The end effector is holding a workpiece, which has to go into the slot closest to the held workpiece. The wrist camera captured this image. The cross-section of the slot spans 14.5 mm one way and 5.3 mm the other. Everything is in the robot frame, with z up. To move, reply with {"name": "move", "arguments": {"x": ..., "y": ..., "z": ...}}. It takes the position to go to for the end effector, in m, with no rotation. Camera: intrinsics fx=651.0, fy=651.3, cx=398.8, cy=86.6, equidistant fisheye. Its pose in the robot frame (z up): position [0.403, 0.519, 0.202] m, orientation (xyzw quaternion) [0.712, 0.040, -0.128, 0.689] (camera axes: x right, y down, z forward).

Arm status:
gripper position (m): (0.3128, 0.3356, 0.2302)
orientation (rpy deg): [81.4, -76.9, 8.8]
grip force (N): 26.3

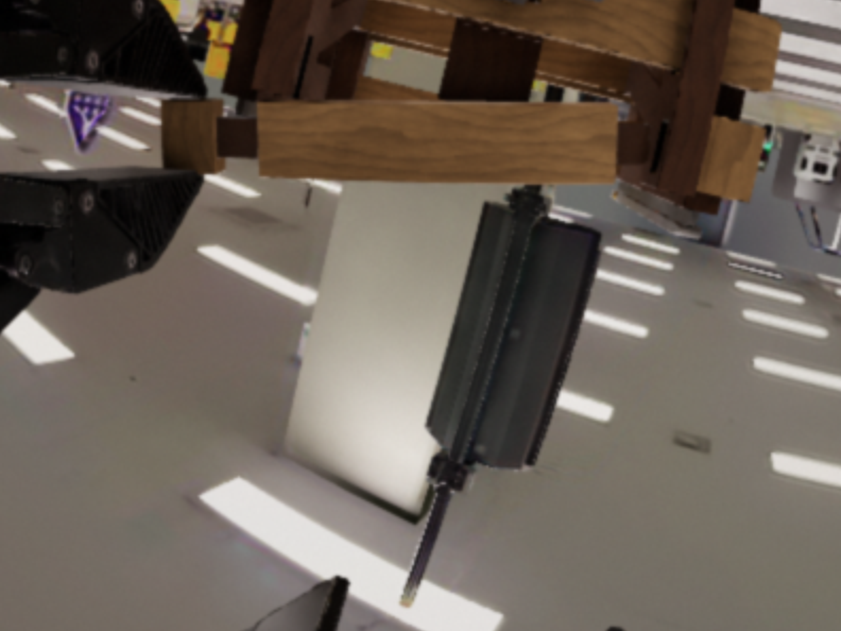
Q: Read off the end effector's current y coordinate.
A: 0.3356 m
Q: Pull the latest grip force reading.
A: 26.3 N
